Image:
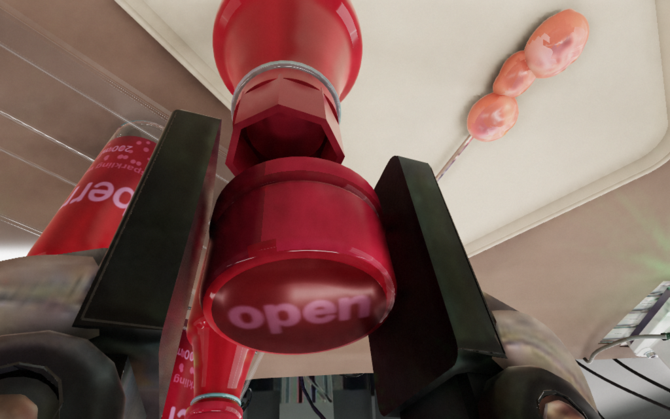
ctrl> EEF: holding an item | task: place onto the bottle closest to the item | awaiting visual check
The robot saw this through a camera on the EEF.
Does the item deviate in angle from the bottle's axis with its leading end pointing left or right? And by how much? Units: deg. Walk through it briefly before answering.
Leading end at (299, 225)
10 mm back along its center line: (300, 271)
If it were straight, that would be at (300, 270)
The difference has a component of 0.4 px right
At about 6.47 px/mm, that's 0.4 / 6.47 = 0.1 mm
Its back end leans asin(0.1 / 10) = 1° that way, so its leading end points left
So: Left, 1°

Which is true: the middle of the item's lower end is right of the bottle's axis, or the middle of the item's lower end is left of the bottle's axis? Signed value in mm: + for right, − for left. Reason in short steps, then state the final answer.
Leading end at (299, 225), bottle at (285, 159)
Gap along the axis ≈ 16.3 mm
Pushed straight on, it lands at (298, 171)
Its miss has a component of 13.3 px right
Scale that way ≈ 4.89 px/mm
Offset = 13.3 / 4.89 = 2.7 mm
So: 2.7

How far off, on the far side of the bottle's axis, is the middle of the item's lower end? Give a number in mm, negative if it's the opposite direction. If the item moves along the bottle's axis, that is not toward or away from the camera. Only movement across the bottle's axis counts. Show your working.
Leading end at (299, 225), bottle at (285, 159)
Gap along the axis ≈ 16.3 mm
Pushed straight on, it lands at (298, 171)
Its miss has a component of 10.8 px farther from the camera
Scale that way ≈ 4.02 px/mm
Offset = 10.8 / 4.02 = 2.7 mm
So: 2.7

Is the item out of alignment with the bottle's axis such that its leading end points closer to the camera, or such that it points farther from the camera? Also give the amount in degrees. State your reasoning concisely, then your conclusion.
Leading end at (299, 225)
10 mm back along its center line: (300, 271)
If it were straight, that would be at (300, 270)
The difference has a component of 1.0 px farther from the camera
At about 4.11 px/mm, that's 1.0 / 4.11 = 0.2 mm
Its back end leans asin(0.2 / 10) = 1° that way, so its leading end points closer to the camera
So: Closer, 1°
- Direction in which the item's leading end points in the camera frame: [-0.09, -0.68, 0.73]
